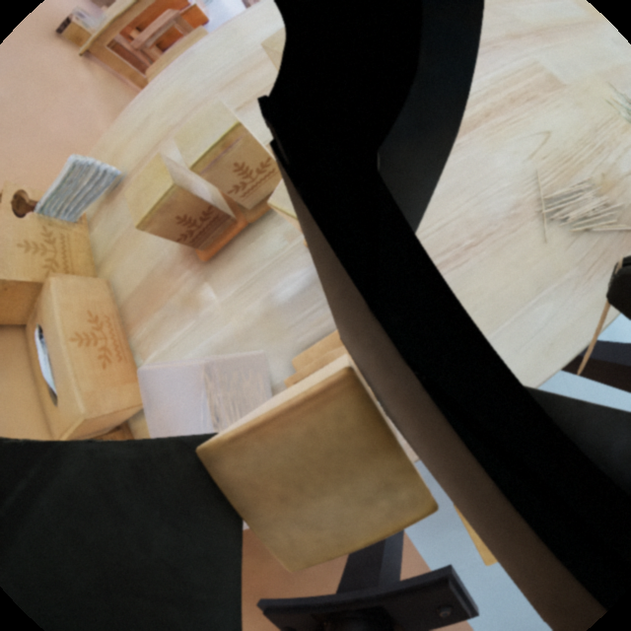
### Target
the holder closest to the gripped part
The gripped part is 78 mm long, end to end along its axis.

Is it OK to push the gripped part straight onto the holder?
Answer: Not yet. Swing the gripped part's tail end 11.0° left and 4.7° down in the image, pivoting on its leading end. Shift the gripped part 9.1 mm left and 7.3 mm up in the image. Then push it straight on.
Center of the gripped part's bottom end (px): (332, 412)
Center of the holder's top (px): (320, 391)
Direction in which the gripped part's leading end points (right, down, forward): [0.10, 0.10, 0.99]
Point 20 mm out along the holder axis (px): (308, 401)
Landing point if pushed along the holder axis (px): (337, 406)
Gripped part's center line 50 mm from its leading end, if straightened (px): (295, 457)
